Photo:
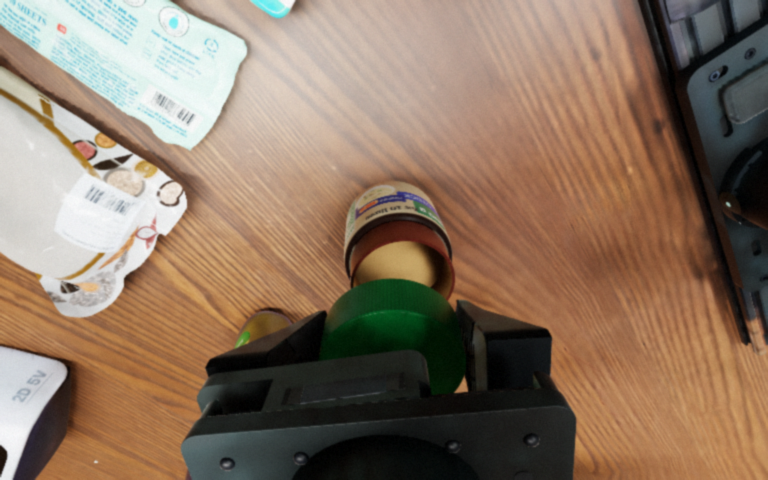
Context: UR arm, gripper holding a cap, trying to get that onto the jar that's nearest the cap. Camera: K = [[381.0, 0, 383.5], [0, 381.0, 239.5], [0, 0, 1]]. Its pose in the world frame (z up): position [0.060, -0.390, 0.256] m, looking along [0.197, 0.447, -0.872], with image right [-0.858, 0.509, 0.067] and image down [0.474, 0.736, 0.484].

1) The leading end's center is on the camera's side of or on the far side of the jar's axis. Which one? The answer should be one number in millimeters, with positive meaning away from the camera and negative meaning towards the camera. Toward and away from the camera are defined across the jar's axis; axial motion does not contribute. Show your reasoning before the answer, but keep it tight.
Leading end at (391, 334), jar at (403, 284)
Gap along the axis ≈ 29.4 mm
Pushed straight on, it lands at (387, 298)
Its miss has a component of 11.1 px away from the camera
Scale that way ≈ 1.42 px/mm
Offset = 11.1 / 1.42 = 7.8 mm
Answer: 7.8
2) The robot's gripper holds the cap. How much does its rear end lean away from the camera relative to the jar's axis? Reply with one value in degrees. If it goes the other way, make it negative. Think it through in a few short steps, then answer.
Leading end at (391, 334)
10 mm back along its center line: (391, 348)
If it were straight, that would be at (393, 348)
The difference has a component of 0.3 px towards the camera
At about 1.52 px/mm, that's 0.3 / 1.52 = 0.2 mm
Its rear end leans asin(0.2 / 10) = 1° that way, so its leading end points away from the camera
Answer: -1
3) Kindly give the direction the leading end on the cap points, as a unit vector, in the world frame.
[-0.05, 0.04, -1.00]
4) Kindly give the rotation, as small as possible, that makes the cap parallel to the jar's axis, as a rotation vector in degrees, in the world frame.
[-2, -3, 0]
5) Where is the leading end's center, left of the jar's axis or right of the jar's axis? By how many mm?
Left, 10.2 mm
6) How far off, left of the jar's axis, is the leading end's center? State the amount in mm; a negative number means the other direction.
10.2
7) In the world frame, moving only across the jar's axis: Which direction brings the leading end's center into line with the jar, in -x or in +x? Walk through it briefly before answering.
Move right ≈ 10.2 mm, along [-0.92, 0.39, 0.00]
Move away from the camera ≈ -7.8 mm, along [0.39, 0.92, 0.00]
x: 10.2 × -0.92 + -7.8 × 0.39 = -12.4 mm
Answer: -x
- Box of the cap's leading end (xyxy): [324, 278, 458, 381]
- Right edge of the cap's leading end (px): (458, 326)
